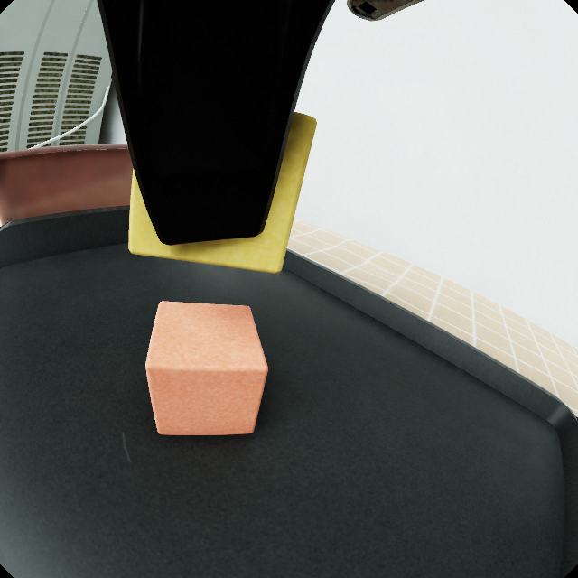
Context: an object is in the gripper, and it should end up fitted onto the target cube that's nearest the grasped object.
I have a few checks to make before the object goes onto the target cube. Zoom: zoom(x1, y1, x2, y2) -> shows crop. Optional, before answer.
zoom(100, 150, 340, 390)
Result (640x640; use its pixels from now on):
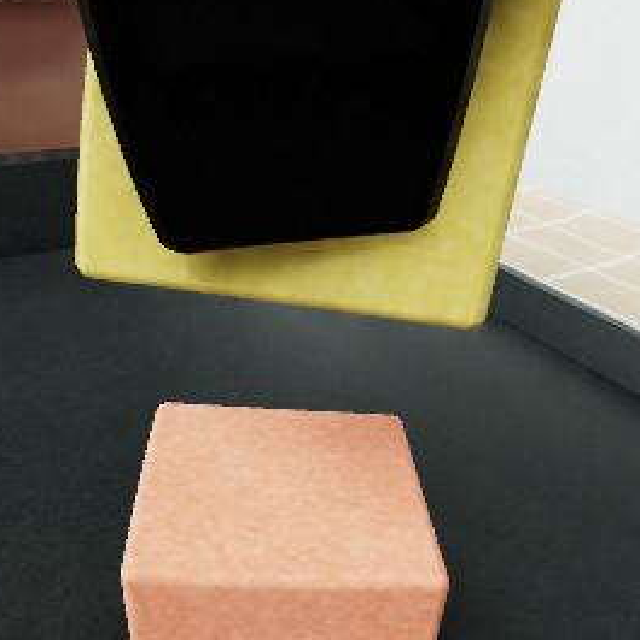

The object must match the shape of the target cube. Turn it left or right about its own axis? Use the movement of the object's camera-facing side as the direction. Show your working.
Across its bottom, its midline runs from x=134, y=221 to x=463, y=268
Matched to the target cube, that would run from x=129, y=228 to x=460, y=261
So it's rolled about 7° left
Final answer: right

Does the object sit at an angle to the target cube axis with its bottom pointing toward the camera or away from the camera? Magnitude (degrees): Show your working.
Bottom at x=296, y=243
10 mm back along its center line: x=310, y=146
If it were straight, that would be at x=309, y=146
The difference has a component of 0.1 px away from the camera
At about 1.97 px/mm, that's 0.1 / 1.97 = 0.1 mm
Its top leans asin(0.1 / 10) = 1° that way, so its bottom points toward the camera
Final answer: 1° toward

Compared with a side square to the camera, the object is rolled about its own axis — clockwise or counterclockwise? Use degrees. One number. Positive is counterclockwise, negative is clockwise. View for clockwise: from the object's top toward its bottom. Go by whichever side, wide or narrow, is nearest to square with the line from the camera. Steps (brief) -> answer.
Across its bottom, its midline runs from x=134, y=221 to x=463, y=268
Square to the camera, that would run from x=131, y=225 to x=462, y=264
So it's rolled about 4° clockwise
Final answer: -4

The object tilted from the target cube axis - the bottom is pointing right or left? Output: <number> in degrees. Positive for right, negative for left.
-1

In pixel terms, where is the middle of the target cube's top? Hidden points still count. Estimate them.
x=282, y=479

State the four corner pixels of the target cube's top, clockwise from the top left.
x=157, y=397, x=402, y=410, x=453, y=581, x=117, y=574

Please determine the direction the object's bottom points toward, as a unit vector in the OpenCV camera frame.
[-0.22, 0.88, 0.42]

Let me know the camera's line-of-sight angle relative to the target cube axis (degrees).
53

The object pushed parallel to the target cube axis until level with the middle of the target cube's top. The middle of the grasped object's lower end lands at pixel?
x=277, y=477

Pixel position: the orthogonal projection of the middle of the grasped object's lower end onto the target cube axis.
x=302, y=244
